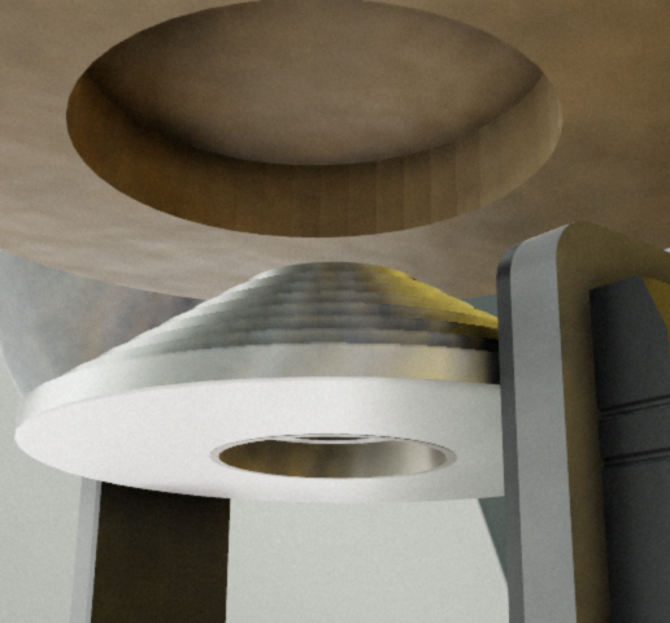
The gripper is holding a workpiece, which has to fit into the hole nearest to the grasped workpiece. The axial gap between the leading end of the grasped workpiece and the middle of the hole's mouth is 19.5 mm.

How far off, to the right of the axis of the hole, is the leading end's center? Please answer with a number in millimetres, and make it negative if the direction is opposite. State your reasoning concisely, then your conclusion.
Leading end at (330, 294), hole at (308, 143)
Gap along the axis ≈ 19.5 mm
Pushed straight in, it lands at (333, 154)
Its miss has a component of 24.6 px to the right
Scale that way ≈ 7.7 px/mm
Offset = 24.6 / 7.7 = 3.2 mm
Answer: 3.2

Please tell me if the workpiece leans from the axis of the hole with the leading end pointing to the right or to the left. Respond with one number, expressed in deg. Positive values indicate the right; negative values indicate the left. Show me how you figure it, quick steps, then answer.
Leading end at (330, 294)
20 mm back along its center line: (331, 451)
If it were straight, that would be at (327, 450)
The difference has a component of 3.9 px to the right
At about 8.39 px/mm, that's 3.9 / 8.39 = 0.5 mm
Its back end leans asin(0.5 / 20) = 1° that way, so its leading end points to the left
Answer: -1

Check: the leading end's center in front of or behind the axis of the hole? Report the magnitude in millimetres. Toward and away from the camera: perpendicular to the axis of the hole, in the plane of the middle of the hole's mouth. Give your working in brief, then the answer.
Leading end at (330, 294), hole at (308, 143)
Gap along the axis ≈ 19.5 mm
Pushed straight in, it lands at (333, 154)
Its miss has a component of 11.6 px away from the viewer
Scale that way ≈ 3.59 px/mm
Offset = 11.6 / 3.59 = 3.2 mm
Answer: 3.2 mm behind

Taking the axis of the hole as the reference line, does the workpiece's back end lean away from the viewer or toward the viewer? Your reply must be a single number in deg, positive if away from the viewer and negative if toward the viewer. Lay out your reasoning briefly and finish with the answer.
If it were straight, the workpiece would be seen about 70° from end-on
It's seen about 71° from end-on
Its back end leans 71 - 70 = 1° away from the viewer, so its leading end points toward the viewer
Answer: 1
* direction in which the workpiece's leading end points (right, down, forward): [0.03, -0.95, 0.31]
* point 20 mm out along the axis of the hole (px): (304, 288)
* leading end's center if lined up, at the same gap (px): (305, 284)
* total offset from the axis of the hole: 4.5 mm
